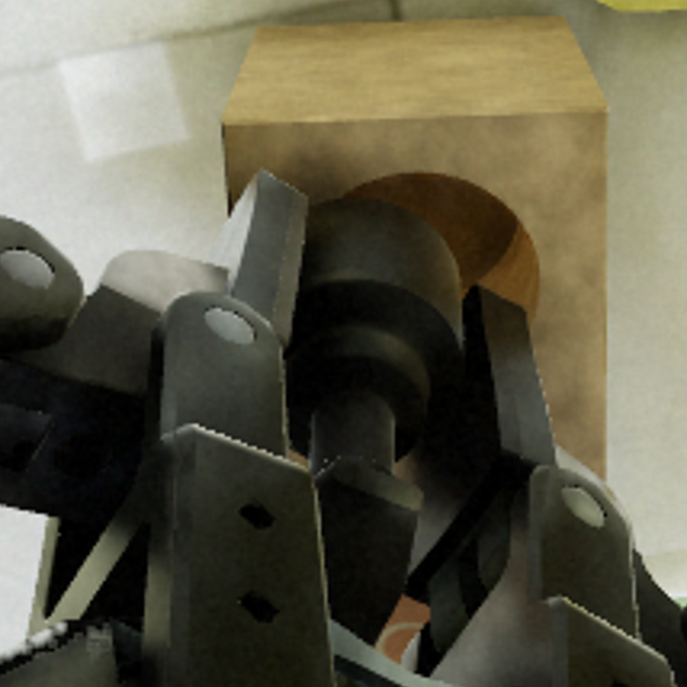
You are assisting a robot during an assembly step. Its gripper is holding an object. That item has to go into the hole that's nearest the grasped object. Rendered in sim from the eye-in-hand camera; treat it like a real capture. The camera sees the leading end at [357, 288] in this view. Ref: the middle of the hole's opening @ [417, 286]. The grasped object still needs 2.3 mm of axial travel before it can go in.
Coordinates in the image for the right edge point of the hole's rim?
[540, 287]
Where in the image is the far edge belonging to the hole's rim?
[415, 395]
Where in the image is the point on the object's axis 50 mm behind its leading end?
[341, 534]
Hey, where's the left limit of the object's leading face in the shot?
[253, 287]
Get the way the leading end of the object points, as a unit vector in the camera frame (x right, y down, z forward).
[0.00, -0.35, 0.94]
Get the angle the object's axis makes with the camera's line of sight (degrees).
28°
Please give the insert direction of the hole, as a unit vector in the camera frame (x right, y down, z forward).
[0.00, -0.30, 0.95]
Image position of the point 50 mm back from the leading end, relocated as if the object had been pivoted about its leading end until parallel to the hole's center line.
[342, 510]
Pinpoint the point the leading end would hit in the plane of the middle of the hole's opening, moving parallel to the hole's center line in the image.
[357, 281]
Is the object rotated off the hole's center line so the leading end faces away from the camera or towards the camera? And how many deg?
towards, 3°
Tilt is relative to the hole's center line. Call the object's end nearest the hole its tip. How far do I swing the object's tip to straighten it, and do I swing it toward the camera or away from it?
3°, away from the camera
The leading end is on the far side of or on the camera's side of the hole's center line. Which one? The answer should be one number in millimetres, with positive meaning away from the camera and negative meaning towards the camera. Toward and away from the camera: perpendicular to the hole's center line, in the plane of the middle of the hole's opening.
-1
